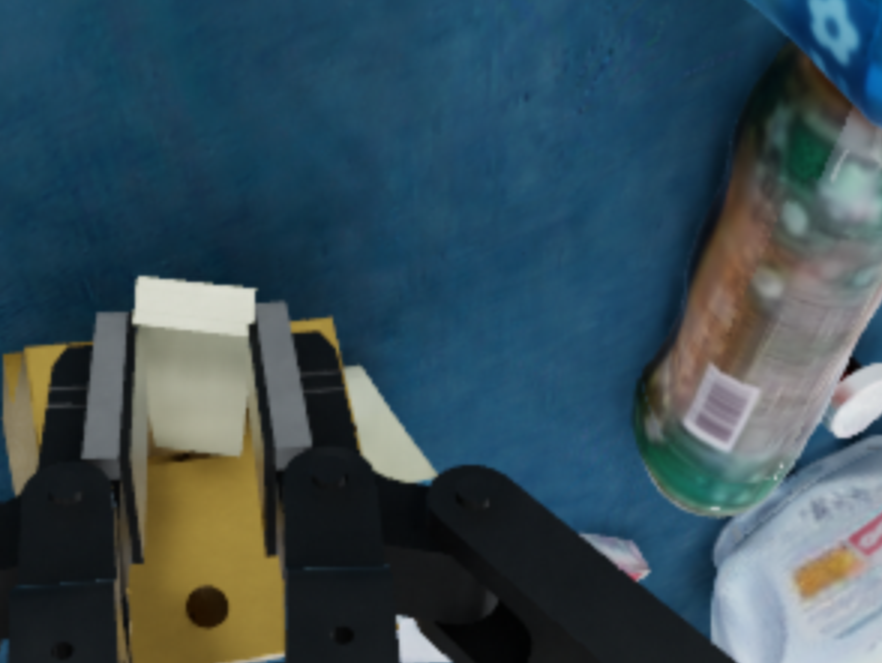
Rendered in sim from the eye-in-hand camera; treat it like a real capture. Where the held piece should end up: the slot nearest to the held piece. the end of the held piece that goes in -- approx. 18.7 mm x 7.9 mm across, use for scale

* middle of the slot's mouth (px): (178, 441)
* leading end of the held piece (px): (200, 434)
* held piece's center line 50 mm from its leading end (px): (196, 359)
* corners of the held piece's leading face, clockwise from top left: (160, 412), (244, 422), (240, 456), (155, 446)
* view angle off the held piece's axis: 15°
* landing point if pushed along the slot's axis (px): (195, 440)

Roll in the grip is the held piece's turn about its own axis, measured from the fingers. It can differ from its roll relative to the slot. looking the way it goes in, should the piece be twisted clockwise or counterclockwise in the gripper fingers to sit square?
counterclockwise

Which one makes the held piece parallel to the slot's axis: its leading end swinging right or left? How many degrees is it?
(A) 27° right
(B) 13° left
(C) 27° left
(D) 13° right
B

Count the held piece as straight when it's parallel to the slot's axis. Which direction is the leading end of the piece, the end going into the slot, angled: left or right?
right

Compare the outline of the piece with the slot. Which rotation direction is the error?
Clockwise

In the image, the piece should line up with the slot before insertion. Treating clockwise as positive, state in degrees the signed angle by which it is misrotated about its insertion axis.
+17°

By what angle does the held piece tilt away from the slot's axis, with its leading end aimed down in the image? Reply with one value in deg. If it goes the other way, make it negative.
0
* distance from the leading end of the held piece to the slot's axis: 3.8 mm
